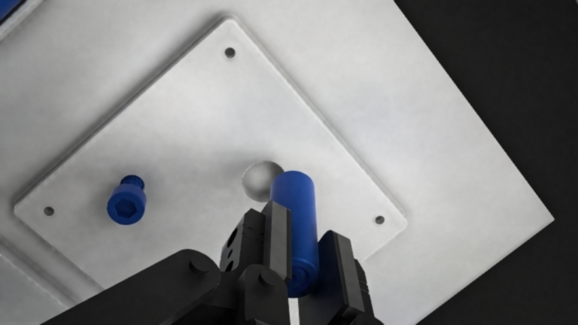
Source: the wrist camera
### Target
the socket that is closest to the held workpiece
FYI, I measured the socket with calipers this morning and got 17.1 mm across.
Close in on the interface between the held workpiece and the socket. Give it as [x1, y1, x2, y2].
[180, 105, 400, 325]
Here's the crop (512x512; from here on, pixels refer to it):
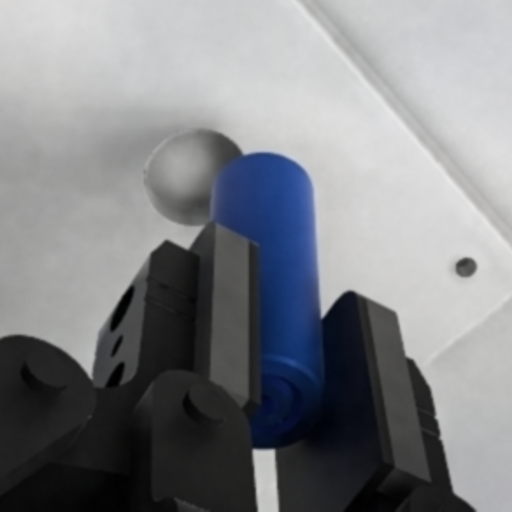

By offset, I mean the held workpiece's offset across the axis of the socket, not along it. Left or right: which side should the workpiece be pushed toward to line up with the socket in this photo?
left

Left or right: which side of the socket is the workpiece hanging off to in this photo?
right

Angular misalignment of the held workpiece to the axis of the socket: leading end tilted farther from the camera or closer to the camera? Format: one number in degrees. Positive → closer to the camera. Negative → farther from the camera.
8

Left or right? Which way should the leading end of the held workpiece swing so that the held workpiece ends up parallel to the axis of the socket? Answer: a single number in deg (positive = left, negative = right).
9
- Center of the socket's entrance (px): [196, 178]
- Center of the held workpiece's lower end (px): [262, 194]
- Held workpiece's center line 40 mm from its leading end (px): [262, 358]
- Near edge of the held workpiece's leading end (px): [250, 151]
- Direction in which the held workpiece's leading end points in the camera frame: [0.01, -0.51, 0.86]
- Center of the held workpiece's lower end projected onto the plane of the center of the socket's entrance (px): [252, 163]
